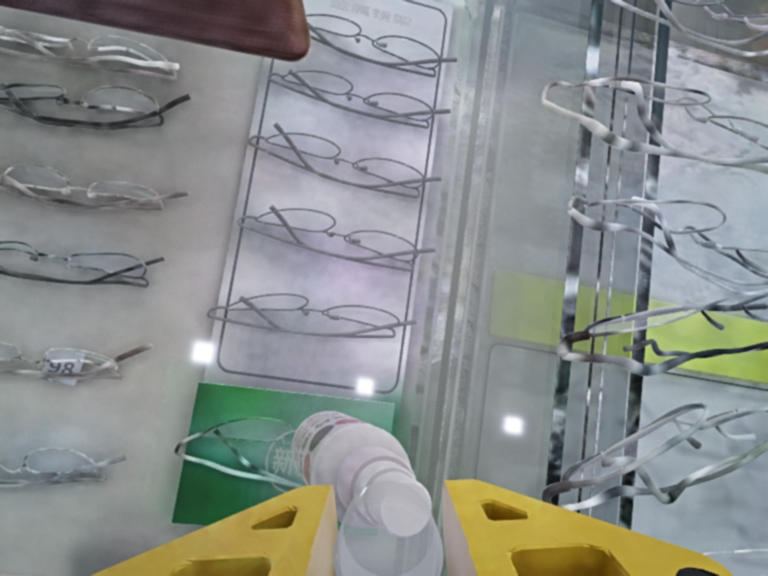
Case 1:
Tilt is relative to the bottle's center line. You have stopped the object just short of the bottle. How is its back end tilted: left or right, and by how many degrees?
Left, 14°
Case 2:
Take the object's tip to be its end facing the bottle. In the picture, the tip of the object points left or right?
right
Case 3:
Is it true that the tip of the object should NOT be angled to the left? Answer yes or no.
no
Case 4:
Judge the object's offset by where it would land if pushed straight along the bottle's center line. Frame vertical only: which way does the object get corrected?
Toward the bottom
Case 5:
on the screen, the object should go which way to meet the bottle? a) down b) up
a
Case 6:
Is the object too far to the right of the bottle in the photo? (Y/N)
N
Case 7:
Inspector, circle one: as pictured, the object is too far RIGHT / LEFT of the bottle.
Left
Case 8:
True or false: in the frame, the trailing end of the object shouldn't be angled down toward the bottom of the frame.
False
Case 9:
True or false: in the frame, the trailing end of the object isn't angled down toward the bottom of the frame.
True
